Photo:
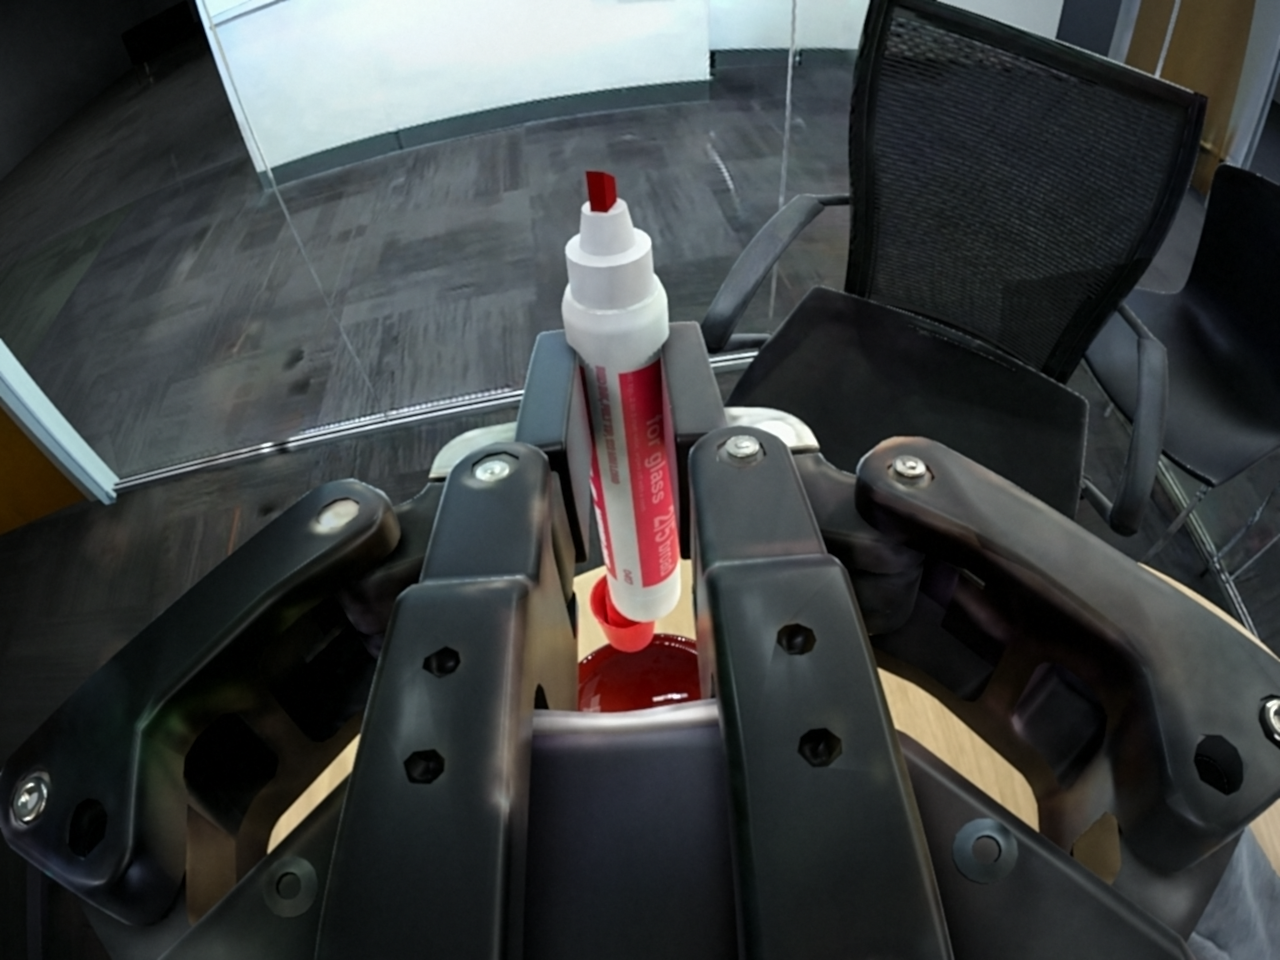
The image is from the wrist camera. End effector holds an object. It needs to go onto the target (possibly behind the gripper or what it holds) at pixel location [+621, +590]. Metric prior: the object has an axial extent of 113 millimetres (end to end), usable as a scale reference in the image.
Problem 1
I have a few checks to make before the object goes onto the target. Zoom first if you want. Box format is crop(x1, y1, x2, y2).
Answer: crop(570, 490, 720, 640)
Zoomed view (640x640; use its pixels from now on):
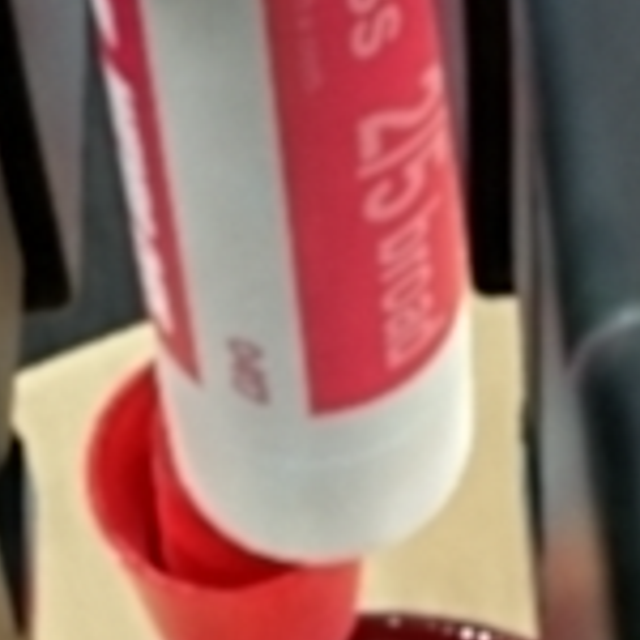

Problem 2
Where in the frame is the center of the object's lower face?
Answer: (322, 437)

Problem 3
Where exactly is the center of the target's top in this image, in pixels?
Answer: (219, 426)

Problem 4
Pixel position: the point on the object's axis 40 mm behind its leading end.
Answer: (277, 30)

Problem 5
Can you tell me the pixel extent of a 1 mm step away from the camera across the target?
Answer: 14.1

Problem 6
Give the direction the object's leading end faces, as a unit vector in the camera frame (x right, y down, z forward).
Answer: [0.06, 0.65, 0.76]

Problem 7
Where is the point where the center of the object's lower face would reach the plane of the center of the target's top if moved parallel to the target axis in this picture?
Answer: (325, 457)

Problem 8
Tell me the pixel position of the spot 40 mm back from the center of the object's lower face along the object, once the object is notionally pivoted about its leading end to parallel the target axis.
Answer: (271, 77)

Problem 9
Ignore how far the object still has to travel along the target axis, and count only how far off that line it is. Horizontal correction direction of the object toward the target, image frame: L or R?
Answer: L

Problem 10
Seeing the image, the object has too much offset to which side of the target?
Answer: The right

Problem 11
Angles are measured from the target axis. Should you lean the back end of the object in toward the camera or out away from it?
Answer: toward

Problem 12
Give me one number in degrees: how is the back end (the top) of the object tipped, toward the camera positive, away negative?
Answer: -4°

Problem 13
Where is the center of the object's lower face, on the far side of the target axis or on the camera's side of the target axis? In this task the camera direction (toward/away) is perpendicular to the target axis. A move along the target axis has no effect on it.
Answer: camera's side

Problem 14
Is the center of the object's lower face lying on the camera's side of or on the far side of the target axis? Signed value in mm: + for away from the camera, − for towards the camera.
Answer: -3.5
